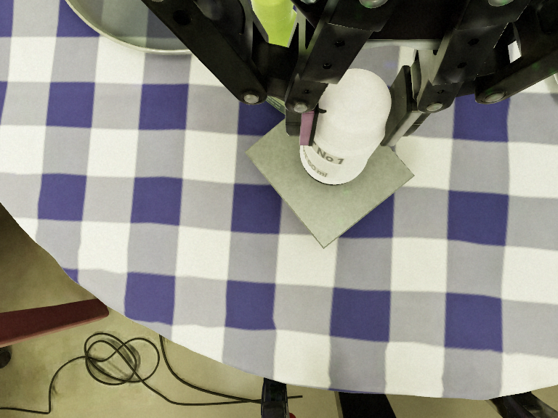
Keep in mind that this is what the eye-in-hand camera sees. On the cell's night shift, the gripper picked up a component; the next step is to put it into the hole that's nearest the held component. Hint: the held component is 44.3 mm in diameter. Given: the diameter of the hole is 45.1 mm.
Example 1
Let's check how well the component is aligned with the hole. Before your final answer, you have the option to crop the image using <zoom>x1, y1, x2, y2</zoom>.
<zoom>240, 70, 400, 230</zoom>
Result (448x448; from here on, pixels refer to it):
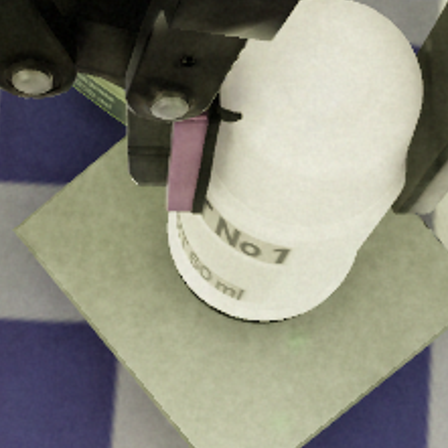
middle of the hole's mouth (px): (260, 233)
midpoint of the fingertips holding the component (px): (292, 169)
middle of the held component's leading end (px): (262, 229)

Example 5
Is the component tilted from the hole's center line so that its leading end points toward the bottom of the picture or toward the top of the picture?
down
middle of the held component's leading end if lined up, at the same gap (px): (265, 221)
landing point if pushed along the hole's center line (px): (257, 241)

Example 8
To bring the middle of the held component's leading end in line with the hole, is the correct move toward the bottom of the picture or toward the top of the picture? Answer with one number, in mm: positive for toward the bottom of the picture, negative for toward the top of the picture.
-1.9
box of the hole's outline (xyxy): [170, 144, 352, 323]
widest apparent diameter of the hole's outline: 183 px
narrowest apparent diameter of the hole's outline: 177 px

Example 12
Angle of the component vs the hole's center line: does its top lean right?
yes
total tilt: 7°
